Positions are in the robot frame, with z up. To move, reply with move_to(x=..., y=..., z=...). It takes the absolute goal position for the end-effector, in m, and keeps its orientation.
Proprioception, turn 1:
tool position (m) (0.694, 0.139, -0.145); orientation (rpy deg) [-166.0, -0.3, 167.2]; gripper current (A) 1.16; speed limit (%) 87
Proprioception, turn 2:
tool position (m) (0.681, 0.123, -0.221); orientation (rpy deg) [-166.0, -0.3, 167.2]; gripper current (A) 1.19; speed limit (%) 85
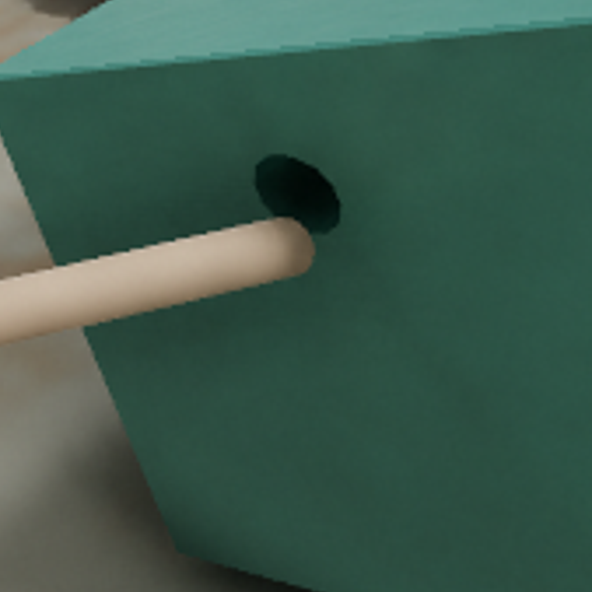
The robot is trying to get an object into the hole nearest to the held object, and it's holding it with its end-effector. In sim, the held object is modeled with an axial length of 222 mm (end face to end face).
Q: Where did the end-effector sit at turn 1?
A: (0.694, 0.139, -0.145)
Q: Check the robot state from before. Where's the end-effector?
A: (0.681, 0.123, -0.221)
